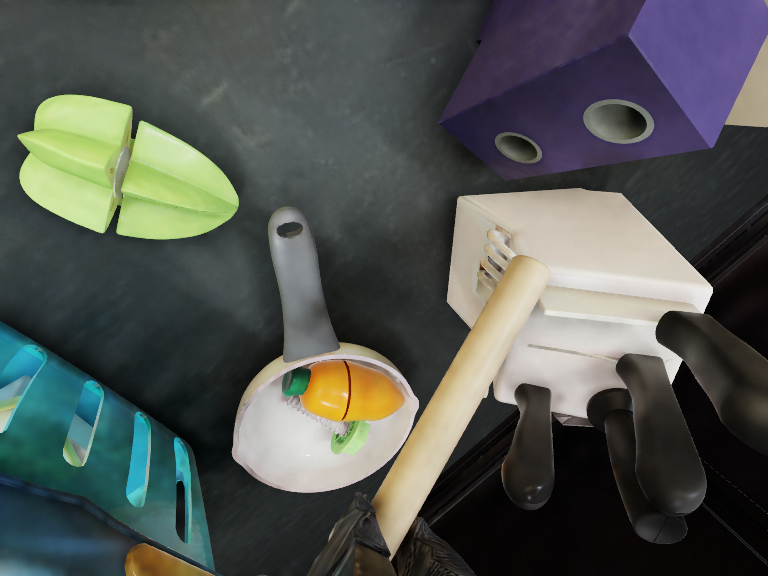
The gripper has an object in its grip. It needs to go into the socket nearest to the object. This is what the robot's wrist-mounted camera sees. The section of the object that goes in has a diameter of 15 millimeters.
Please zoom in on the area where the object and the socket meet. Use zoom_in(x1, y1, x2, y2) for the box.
zoom_in(368, 60, 768, 460)
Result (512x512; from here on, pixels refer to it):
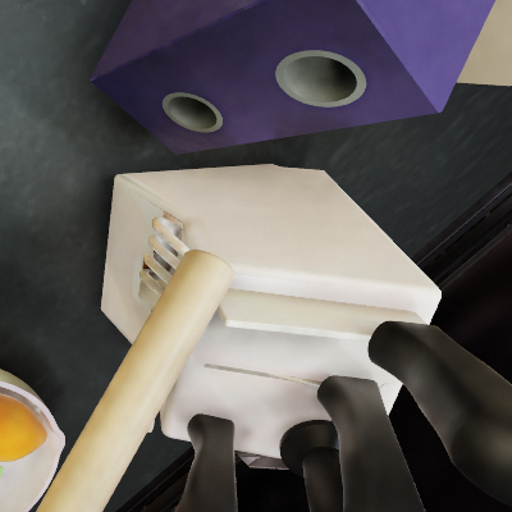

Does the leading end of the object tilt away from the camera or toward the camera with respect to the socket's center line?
away

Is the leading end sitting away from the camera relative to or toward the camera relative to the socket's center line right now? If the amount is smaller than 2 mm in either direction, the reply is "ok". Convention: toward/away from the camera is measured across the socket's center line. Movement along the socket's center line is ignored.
away

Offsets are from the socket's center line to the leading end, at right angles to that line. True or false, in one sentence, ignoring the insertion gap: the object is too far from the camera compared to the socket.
True, it is too far from the camera.

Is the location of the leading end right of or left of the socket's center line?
left

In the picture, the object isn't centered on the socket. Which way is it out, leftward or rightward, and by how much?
Leftward, 3.8 mm

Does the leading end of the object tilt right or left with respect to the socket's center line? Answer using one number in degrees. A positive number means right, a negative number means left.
2.2

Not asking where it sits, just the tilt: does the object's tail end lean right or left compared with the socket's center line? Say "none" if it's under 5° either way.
none

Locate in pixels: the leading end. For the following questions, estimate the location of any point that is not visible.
(211, 261)

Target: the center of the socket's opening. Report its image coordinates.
(318, 80)

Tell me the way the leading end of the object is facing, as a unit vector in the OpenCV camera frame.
[0.51, -0.85, 0.10]

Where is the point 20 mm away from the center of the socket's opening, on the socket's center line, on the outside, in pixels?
(287, 142)

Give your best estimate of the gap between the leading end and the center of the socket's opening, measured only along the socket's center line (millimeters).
56.8

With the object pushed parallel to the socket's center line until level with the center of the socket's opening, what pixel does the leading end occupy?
(298, 88)

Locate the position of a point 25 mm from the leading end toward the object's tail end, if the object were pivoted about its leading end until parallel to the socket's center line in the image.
(171, 340)
